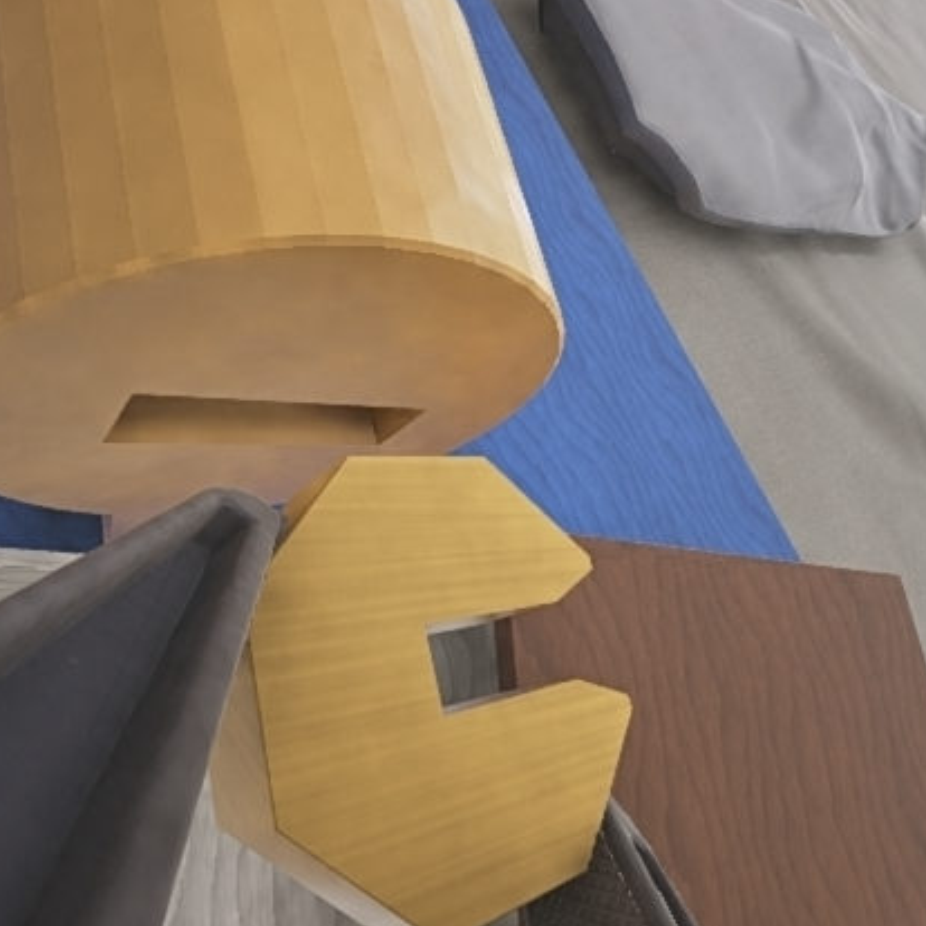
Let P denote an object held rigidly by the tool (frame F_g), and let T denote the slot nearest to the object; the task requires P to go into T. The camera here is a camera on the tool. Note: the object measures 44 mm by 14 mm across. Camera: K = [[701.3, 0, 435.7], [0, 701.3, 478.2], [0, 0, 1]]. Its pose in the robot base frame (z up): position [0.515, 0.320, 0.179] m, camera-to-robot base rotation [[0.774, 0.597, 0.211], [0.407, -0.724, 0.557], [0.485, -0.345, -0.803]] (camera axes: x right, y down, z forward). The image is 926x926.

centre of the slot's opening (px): (279, 424)
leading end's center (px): (387, 477)
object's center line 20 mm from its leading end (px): (425, 652)
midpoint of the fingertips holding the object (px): (412, 690)
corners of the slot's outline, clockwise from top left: (132, 393), (428, 409), (378, 445), (102, 443)
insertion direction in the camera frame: [-0.24, -0.94, 0.26]
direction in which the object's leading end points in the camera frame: [-0.22, -0.94, 0.26]
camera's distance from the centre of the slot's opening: 10.6 cm
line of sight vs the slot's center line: 68 degrees
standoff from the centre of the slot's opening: 17.4 mm
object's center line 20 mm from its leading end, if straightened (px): (428, 651)
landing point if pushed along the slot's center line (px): (356, 342)
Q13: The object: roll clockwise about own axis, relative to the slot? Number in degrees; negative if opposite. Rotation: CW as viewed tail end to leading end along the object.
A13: -2
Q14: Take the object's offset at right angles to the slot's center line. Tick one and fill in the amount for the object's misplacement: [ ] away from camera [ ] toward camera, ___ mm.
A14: Toward camera, 21.1 mm
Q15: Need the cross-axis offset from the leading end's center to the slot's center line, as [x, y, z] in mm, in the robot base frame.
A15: [-1.5, -1.4, -24.2]
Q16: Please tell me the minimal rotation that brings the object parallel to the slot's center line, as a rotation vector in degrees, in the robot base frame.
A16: [0, 0, 1]
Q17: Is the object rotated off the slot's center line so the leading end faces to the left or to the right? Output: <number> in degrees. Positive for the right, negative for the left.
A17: 1
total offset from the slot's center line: 24.3 mm
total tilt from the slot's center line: 1 degree
